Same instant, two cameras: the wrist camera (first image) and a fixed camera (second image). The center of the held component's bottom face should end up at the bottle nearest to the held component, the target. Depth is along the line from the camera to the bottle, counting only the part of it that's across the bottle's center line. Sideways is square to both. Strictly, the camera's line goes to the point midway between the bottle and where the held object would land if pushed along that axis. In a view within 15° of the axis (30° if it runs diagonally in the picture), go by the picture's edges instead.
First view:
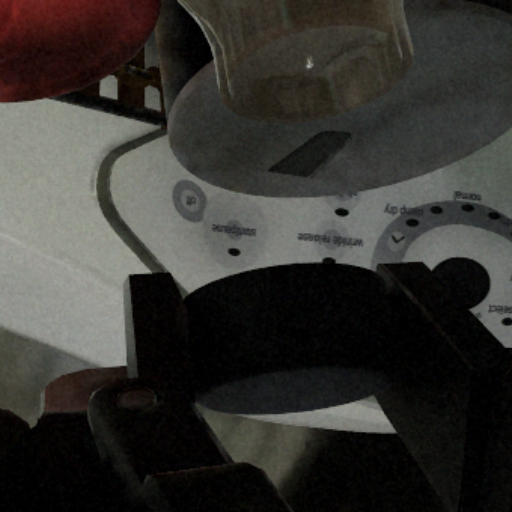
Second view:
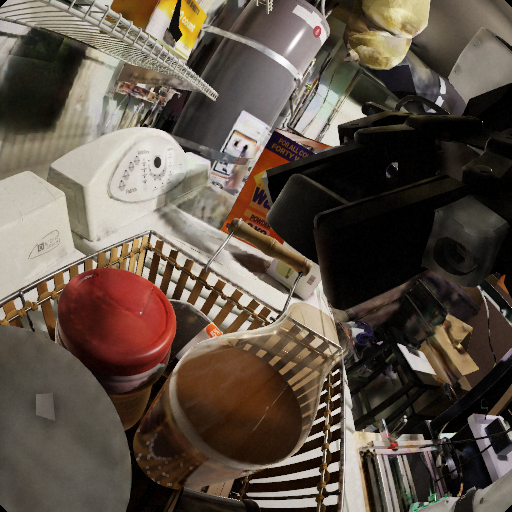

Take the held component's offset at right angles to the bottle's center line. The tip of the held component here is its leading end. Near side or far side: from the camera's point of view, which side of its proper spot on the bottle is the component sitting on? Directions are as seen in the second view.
Near side
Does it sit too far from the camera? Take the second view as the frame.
No.
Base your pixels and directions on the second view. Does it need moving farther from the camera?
Yes.
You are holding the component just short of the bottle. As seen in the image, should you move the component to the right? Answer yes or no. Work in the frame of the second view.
Yes
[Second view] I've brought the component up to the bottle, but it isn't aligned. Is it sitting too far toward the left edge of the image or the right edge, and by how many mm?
The left edge, 17.1 mm
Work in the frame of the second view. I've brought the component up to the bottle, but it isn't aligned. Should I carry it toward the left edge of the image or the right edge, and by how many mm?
The right edge, 17.1 mm
